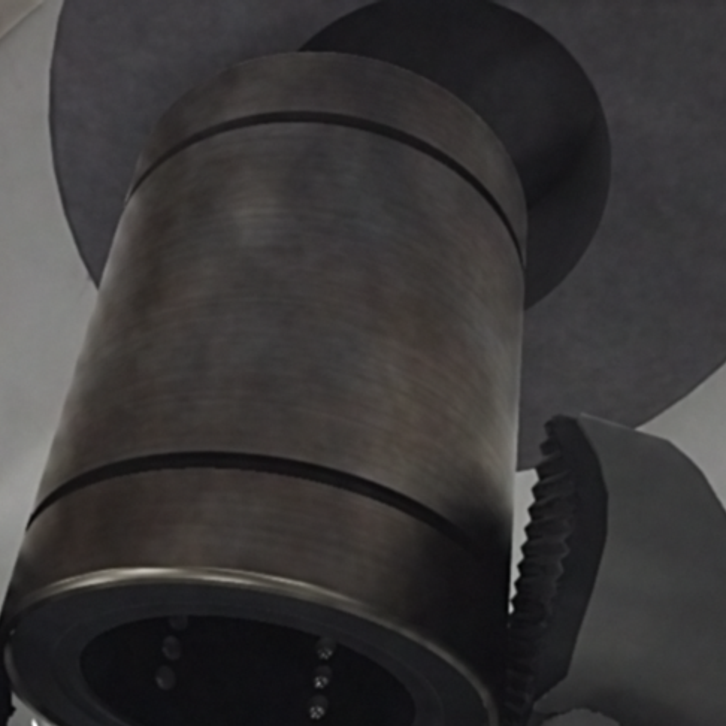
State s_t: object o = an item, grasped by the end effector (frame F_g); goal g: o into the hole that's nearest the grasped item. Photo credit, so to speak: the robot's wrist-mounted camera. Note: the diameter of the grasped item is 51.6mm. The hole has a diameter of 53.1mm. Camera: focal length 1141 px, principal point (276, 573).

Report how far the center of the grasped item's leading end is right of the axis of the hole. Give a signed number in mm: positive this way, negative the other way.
-12.5
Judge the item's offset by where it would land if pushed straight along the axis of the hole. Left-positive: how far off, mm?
12.5 mm
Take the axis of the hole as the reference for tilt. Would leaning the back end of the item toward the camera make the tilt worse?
No
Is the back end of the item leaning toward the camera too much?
No
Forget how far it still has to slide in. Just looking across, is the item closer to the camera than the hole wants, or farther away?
closer
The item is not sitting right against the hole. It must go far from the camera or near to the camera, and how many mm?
Far from the camera, by 3.3 mm.
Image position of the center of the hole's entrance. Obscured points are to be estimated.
(425, 184)
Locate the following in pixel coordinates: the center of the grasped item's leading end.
(327, 226)
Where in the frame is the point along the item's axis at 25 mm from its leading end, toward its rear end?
(302, 370)
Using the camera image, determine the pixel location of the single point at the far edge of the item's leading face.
(310, 356)
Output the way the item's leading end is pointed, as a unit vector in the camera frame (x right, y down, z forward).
[0.14, -0.85, 0.50]
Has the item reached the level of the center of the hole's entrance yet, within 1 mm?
no
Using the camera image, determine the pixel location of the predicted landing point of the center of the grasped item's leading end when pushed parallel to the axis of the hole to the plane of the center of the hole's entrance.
(345, 149)
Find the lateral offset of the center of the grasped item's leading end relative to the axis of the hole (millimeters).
12.9
